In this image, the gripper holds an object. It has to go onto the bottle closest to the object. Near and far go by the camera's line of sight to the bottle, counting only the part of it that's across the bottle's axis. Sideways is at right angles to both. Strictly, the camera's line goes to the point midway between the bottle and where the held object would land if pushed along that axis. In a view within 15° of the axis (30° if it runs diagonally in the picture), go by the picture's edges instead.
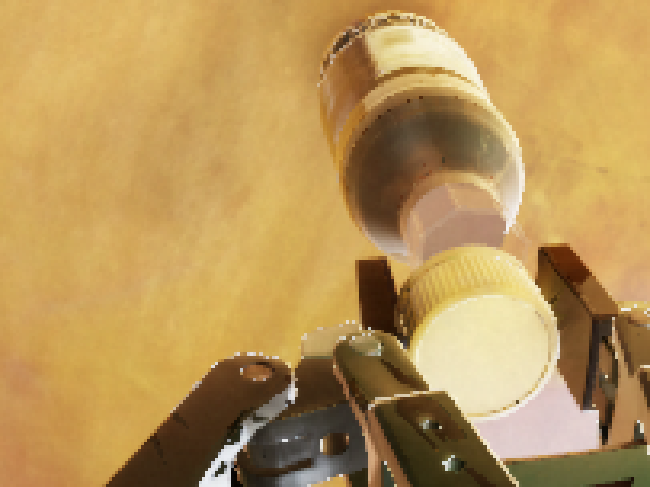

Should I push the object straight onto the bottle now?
No. Shift the object 6 mm right and 8 mm towards the camera. Then guide it straight on.
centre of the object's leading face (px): (466, 314)
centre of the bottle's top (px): (472, 260)
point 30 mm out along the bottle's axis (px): (501, 327)
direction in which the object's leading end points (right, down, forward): [-0.03, -0.39, 0.92]
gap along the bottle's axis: 8 mm
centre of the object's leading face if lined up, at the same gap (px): (479, 276)
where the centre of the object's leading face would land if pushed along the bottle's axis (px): (460, 296)
